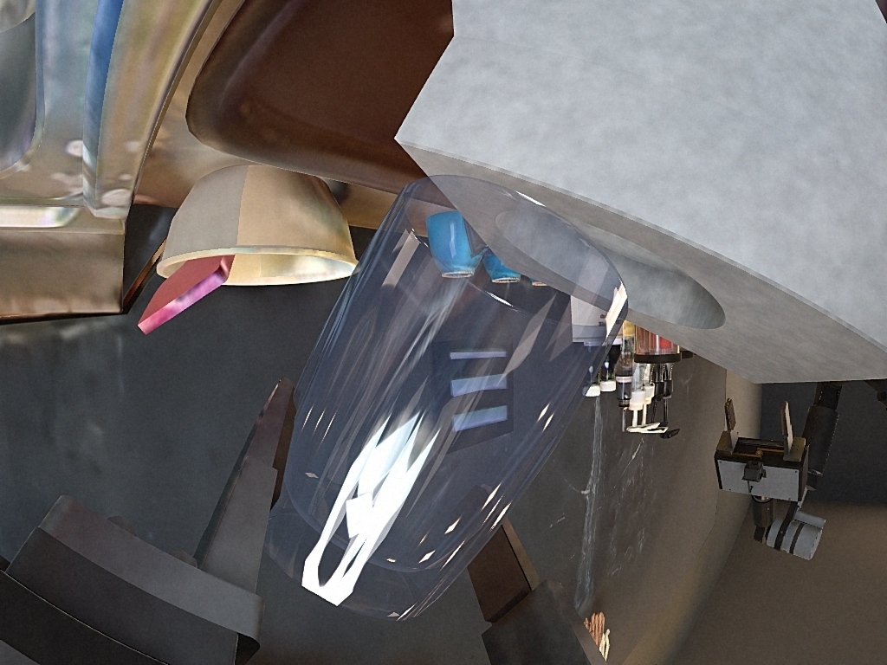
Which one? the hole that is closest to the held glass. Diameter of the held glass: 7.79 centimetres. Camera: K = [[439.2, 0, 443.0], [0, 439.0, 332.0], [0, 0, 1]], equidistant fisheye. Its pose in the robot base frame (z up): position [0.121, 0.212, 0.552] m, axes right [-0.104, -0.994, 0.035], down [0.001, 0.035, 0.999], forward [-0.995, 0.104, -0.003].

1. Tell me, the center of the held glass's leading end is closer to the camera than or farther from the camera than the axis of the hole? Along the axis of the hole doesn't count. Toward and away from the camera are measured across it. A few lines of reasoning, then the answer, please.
Leading end at (510, 260), hole at (608, 274)
Gap along the axis ≈ 11.2 mm
Pushed straight in, it lands at (524, 228)
Its miss has a component of 7.1 px closer to the camera
Scale that way ≈ 0.75 px/mm
Offset = 7.1 / 0.75 = 9.5 mm
=> Closer
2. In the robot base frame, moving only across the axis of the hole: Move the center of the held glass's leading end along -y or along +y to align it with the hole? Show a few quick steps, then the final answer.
Move right ≈ 30.4 mm, along [0.09, -0.88, 0.46]
Move farther from the camera ≈ 9.4 mm, along [-1.00, -0.08, 0.04]
y: 30.4 × -0.88 + 9.4 × -0.08 = -27.5 mm
=> -y
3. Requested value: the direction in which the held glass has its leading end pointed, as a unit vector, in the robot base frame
[-0.24, -0.50, -0.84]
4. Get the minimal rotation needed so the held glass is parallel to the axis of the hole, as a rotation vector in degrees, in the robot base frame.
[3, -12, 6]
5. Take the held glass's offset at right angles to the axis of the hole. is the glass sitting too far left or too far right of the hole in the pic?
too far left
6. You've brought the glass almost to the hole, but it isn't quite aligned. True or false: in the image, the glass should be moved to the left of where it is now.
False
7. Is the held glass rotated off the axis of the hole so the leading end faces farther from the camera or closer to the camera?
Farther
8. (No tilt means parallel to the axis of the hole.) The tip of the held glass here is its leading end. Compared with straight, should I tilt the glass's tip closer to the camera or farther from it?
Closer to the camera.
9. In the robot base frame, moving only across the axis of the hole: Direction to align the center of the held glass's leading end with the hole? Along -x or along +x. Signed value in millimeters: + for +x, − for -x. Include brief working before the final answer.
Move right ≈ 30.4 mm, along [0.09, -0.88, 0.46]
Move farther from the camera ≈ 9.4 mm, along [-1.00, -0.08, 0.04]
x: 30.4 × 0.09 + 9.4 × -1.0 = -6.7 mm
=> -6.7
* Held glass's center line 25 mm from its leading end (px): (471, 329)
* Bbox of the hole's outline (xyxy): [495, 210, 725, 329]
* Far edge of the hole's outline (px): (590, 290)
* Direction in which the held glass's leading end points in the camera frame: [0.49, -0.85, 0.19]
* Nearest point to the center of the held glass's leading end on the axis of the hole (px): (595, 305)
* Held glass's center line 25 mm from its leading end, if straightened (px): (475, 333)
